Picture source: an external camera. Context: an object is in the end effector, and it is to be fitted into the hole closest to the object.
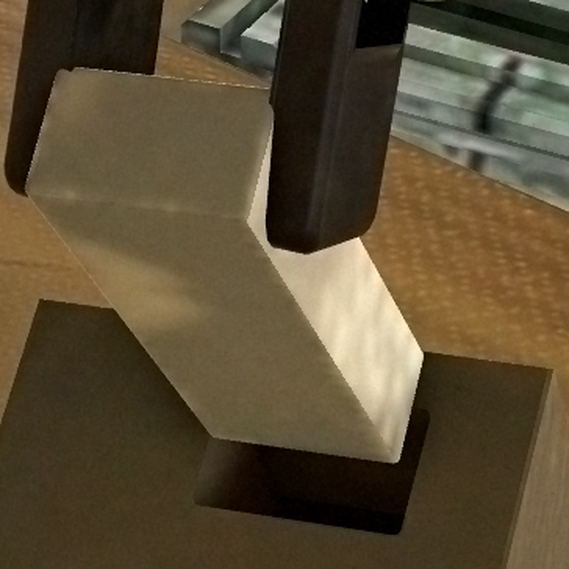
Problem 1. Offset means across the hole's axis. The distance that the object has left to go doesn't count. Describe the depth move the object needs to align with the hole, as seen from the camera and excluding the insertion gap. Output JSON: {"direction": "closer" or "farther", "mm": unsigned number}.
{"direction": "closer", "mm": 5.6}
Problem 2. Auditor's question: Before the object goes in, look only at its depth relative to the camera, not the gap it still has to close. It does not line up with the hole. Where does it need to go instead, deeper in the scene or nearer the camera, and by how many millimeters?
Nearer the camera, 5.6 mm
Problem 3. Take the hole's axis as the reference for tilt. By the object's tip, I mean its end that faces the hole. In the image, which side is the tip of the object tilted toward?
Right
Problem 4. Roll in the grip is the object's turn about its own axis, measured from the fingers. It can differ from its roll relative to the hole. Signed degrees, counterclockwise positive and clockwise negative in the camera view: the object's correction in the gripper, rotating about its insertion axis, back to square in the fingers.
-5°
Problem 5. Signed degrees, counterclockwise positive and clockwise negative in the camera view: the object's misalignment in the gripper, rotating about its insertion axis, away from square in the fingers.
5°
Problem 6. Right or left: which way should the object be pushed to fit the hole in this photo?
It should be pushed to the left.
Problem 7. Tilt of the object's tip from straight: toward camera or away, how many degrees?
Away, 5°
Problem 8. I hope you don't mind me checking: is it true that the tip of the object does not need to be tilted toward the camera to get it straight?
No
